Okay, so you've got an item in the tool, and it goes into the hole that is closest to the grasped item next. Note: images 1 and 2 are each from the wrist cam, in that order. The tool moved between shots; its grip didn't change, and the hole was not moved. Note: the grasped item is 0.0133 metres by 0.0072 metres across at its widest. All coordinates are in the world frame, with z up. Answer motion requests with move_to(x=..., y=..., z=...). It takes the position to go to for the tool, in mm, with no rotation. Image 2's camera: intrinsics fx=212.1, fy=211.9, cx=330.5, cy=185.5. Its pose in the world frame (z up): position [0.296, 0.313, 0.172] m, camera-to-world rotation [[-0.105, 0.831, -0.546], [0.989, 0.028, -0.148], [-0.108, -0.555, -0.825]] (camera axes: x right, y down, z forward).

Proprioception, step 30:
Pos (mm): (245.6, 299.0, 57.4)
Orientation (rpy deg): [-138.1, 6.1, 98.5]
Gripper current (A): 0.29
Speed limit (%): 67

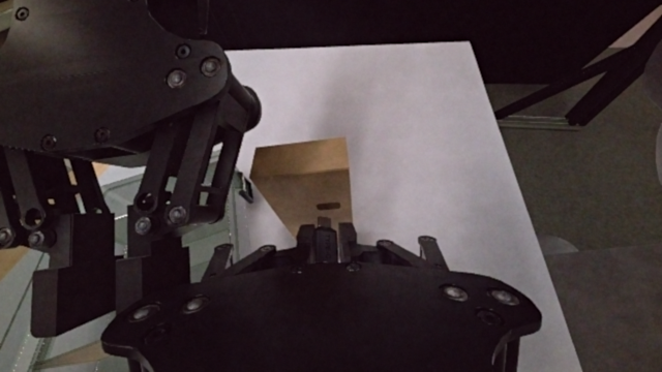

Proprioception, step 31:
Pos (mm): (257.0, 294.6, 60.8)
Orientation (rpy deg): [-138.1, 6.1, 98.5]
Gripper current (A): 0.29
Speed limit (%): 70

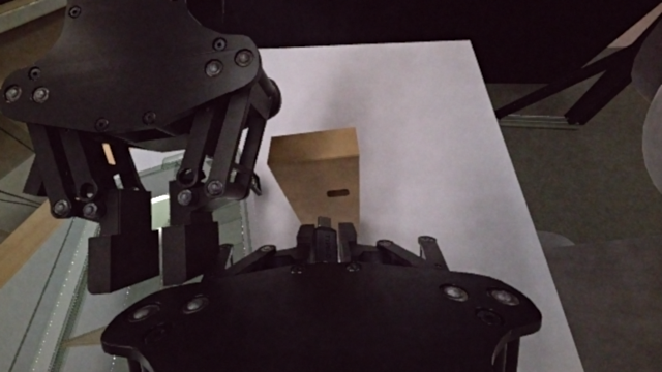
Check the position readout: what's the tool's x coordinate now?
257.0 mm
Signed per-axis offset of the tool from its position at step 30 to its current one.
(11.4, -4.4, 3.4)
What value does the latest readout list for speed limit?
70%
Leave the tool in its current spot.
move_to(x=257.0, y=294.6, z=60.8)
